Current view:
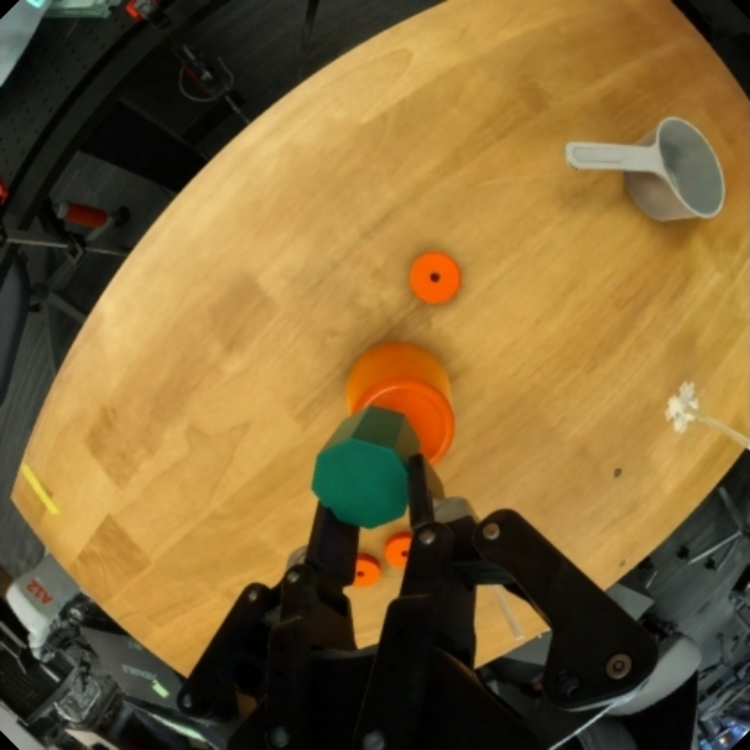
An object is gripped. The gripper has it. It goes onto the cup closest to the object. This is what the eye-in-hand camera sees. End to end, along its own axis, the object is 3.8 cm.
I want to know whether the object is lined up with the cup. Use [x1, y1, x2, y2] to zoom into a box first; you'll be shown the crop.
[240, 290, 510, 560]
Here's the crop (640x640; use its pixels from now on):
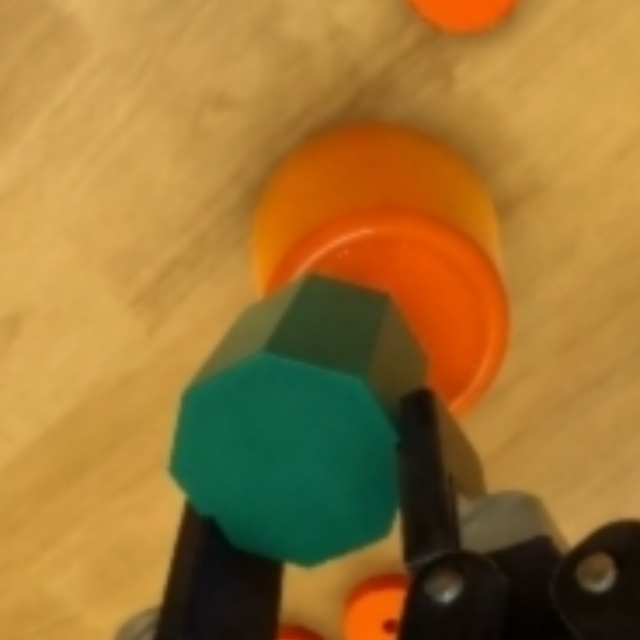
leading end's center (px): [328, 368]
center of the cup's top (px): [386, 337]
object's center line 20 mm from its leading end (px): [308, 415]
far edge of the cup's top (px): [387, 442]
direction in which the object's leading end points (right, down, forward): [0.17, -0.23, 0.96]
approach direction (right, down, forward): [0.04, -0.19, 0.98]
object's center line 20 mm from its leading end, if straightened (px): [324, 411]
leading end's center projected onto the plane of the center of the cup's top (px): [330, 328]
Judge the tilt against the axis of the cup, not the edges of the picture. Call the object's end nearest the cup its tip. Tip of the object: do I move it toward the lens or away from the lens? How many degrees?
Away from the lens, 2°
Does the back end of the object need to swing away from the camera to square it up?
No
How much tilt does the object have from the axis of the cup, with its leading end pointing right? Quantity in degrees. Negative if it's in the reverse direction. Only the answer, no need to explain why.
8
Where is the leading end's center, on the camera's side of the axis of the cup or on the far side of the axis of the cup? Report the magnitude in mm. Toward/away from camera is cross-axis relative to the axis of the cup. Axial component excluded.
2.4 mm to the camera's side
